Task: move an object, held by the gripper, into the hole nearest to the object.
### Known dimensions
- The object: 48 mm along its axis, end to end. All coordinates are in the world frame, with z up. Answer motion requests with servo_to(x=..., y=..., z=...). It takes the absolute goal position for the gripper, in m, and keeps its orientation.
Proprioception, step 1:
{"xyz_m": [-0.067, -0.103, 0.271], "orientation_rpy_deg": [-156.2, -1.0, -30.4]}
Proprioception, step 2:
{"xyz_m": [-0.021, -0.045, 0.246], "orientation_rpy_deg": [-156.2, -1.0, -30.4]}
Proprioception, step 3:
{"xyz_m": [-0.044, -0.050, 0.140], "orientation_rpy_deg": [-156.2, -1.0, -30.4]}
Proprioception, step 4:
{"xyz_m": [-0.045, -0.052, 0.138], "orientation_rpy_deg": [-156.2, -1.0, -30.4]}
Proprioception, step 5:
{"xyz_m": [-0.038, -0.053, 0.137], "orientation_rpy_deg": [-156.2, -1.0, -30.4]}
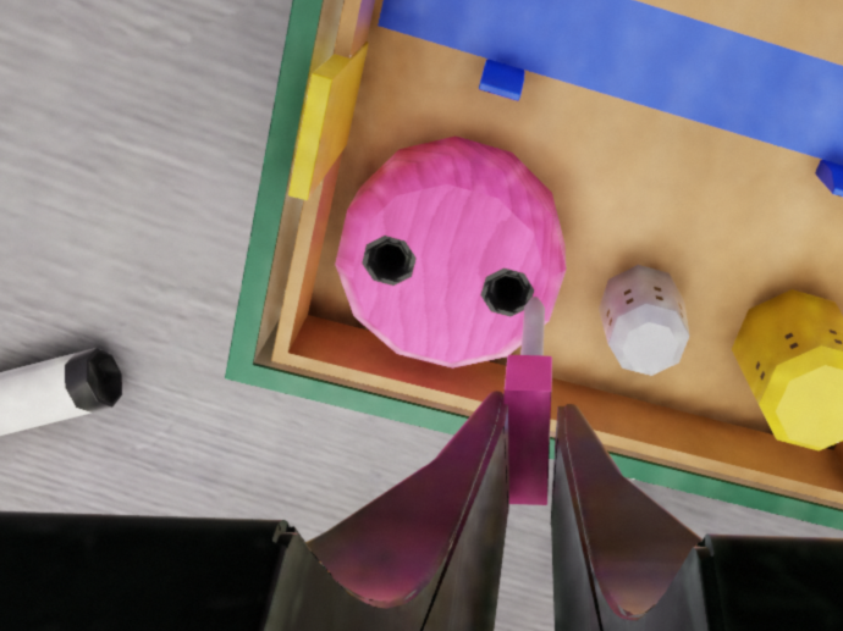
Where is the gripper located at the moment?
[-0.038, -0.053, 0.137]
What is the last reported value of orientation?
[-156.2, -1.0, -30.4]
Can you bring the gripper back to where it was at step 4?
servo_to(x=-0.045, y=-0.052, z=0.138)
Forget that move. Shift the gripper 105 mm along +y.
servo_to(x=-0.038, y=0.052, z=0.137)
